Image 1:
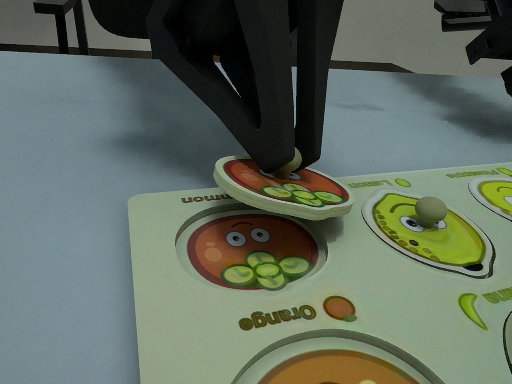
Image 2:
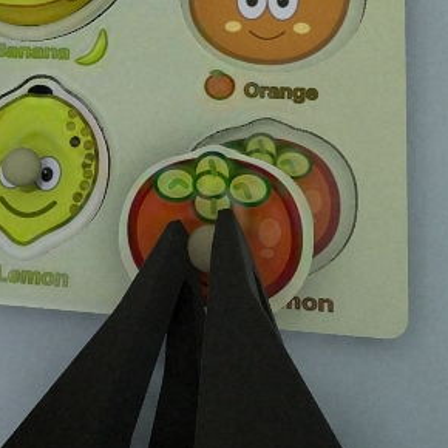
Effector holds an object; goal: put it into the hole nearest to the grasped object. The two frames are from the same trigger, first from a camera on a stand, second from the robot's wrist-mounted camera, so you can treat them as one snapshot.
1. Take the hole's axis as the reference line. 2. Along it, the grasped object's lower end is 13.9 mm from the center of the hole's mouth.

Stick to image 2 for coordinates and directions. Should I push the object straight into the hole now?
Not yet. Tilt the object's back end 11.3 deg to the right and 6.1 deg toward the top of the picture, pivoting on its leading end. Move the object 15.1 mm to the right and 9.3 mm toward the top of the picture. Then push it straight in.
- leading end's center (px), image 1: (284, 188)
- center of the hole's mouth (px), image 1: (252, 239)
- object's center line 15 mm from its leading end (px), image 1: (295, 150)
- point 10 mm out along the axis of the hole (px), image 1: (255, 217)
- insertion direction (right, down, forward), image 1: [-0.11, 0.84, 0.53]
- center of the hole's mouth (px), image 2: (264, 200)
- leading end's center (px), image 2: (213, 232)
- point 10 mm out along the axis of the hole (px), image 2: (267, 198)
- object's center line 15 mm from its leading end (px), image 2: (200, 239)
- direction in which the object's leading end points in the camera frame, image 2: [0.30, 0.07, 0.95]
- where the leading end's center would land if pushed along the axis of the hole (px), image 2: (214, 231)
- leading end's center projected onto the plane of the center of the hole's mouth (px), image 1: (278, 218)
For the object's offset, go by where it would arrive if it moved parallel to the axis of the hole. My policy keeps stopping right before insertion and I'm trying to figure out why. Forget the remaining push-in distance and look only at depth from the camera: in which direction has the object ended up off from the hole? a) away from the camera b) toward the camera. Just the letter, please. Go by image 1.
a
